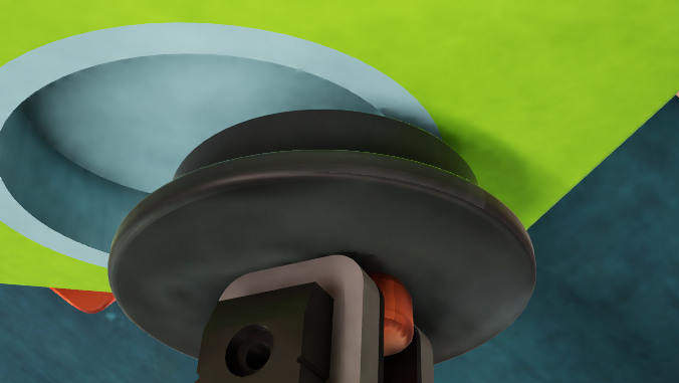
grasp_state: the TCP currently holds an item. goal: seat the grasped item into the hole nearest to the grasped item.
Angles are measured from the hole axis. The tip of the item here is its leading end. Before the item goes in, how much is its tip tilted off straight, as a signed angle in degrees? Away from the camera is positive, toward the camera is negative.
+5°
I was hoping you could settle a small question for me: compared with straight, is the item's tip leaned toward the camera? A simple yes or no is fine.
No
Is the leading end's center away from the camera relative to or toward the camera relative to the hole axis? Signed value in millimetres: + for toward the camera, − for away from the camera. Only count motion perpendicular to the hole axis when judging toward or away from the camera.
-0.5
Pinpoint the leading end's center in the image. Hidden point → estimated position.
(327, 209)
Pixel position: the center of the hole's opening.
(213, 184)
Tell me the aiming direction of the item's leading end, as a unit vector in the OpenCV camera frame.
[-0.03, -0.81, 0.59]
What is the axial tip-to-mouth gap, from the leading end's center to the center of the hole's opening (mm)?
4.4 mm
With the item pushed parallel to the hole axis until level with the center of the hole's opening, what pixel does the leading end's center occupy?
(326, 186)
